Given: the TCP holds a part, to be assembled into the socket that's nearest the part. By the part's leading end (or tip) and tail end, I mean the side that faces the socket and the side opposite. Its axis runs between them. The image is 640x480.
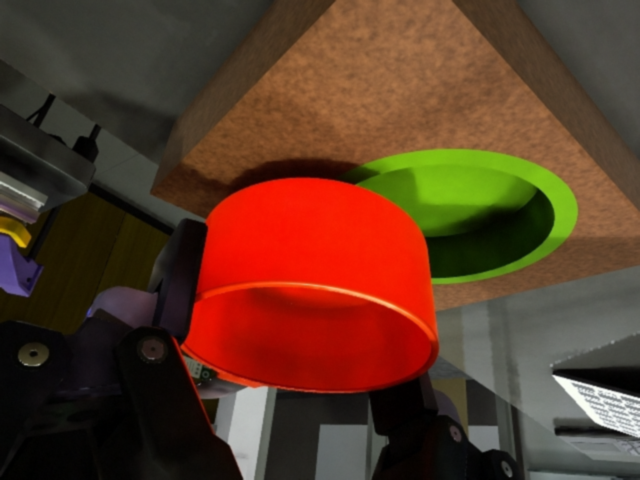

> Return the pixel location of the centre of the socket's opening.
(431, 233)
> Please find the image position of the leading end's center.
(315, 251)
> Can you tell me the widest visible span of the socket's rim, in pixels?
232 px
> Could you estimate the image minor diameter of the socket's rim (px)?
113 px
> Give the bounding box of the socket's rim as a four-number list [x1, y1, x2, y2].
[322, 164, 553, 278]
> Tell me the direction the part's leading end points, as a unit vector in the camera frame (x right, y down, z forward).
[0.09, -0.80, 0.59]
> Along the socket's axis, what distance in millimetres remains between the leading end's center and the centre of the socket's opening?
14.9 mm
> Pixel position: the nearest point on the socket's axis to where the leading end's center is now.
(432, 272)
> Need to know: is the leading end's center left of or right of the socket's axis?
left
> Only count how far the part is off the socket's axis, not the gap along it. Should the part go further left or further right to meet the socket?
right
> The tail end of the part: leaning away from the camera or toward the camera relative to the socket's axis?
toward
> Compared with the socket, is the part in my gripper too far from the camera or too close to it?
It's too close to the camera.
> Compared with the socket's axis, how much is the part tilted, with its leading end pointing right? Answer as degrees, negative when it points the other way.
-1
